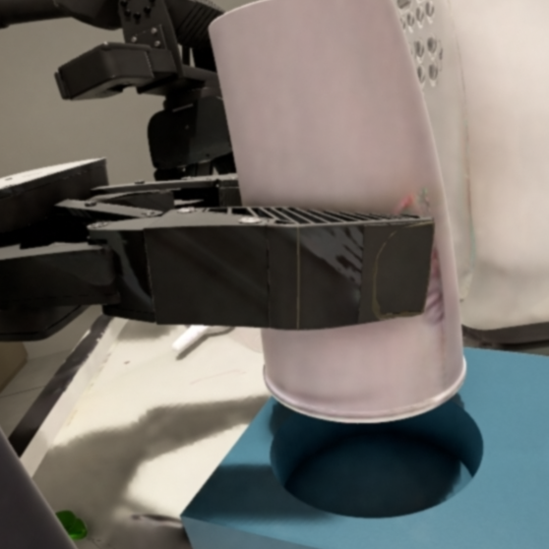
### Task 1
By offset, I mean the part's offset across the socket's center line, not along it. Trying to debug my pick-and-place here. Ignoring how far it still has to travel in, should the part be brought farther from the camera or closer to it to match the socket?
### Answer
Closer
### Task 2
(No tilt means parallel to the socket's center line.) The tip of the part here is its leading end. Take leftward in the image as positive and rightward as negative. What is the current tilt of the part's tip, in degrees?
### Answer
2°
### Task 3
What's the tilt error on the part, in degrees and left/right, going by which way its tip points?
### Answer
2° left
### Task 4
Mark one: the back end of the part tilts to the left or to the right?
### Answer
right
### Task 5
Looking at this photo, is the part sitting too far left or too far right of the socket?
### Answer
It's sitting too far left.
